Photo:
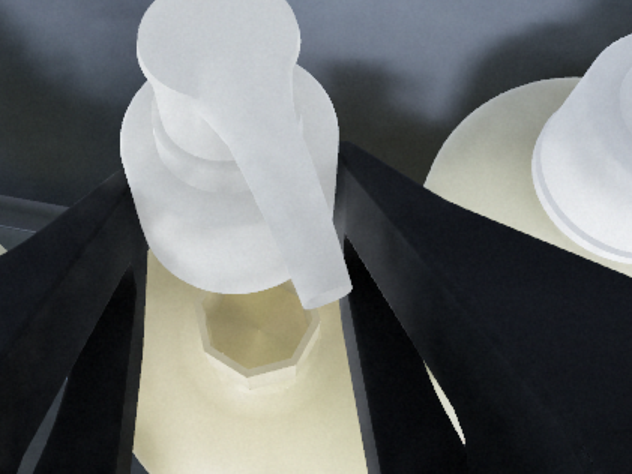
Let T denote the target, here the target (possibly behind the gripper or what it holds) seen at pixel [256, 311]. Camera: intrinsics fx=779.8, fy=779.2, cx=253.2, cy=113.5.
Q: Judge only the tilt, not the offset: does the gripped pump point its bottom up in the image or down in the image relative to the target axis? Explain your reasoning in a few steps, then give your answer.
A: Bottom at [237, 201]
30 mm back along its center line: [223, 84]
If it were straight, that would be at [221, 110]
The difference has a component of 26.6 px up in the image
At about 7.41 px/mm, that's 26.6 / 7.41 = 3.6 mm
Its upper end leans asin(3.6 / 30) = 7° that way, so its bottom points down in the image
Final answer: Down
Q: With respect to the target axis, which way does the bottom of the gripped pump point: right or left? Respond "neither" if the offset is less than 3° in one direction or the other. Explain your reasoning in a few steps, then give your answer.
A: Bottom at [237, 201]
30 mm back along its center line: [223, 84]
If it were straight, that would be at [221, 110]
The difference has a component of 1.1 px right
At about 8.41 px/mm, that's 1.1 / 8.41 = 0.1 mm
Its upper end leans asin(0.1 / 30) = 0° that way
Final answer: neither
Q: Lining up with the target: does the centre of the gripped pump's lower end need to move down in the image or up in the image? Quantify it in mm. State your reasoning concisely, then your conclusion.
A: Bottom at [237, 201], target at [256, 311]
Gap along the axis ≈ 36.5 mm
Pushed straight on, it lands at [248, 268]
Its miss has a component of 43.0 px up in the image
Scale that way ≈ 5.2 px/mm
Offset = 43.0 / 5.2 = 8.3 mm
Final answer: 8.3 mm down
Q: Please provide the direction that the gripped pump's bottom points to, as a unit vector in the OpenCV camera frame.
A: [0.04, 0.56, 0.83]
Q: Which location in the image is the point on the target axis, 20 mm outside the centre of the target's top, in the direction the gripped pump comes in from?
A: [251, 283]
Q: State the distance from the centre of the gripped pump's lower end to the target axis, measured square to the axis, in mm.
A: 8.4
